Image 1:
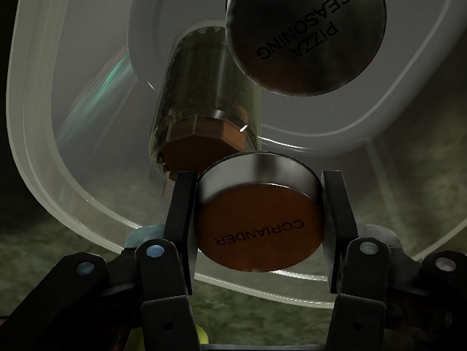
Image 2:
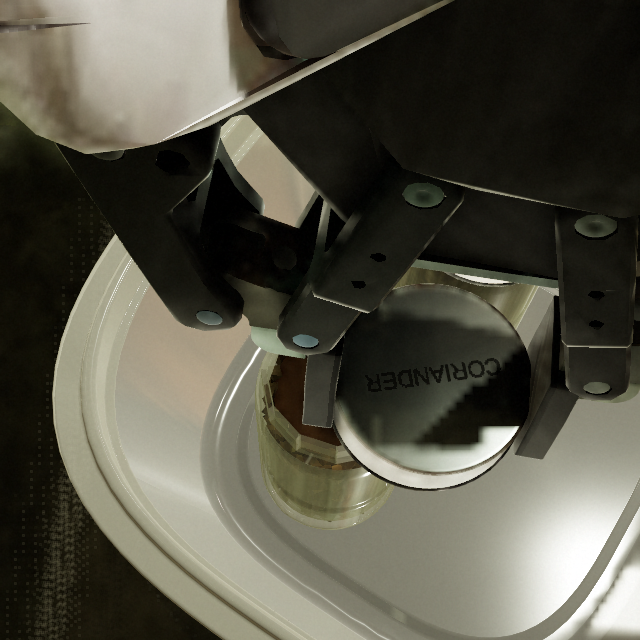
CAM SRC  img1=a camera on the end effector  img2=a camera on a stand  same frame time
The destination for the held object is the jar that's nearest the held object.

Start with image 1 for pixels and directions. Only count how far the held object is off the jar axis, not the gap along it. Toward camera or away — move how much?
3.2 mm toward the camera.

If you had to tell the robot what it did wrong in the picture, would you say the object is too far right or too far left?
I'd say it's too far right.

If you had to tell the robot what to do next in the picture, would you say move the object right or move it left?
I'd say move it left.
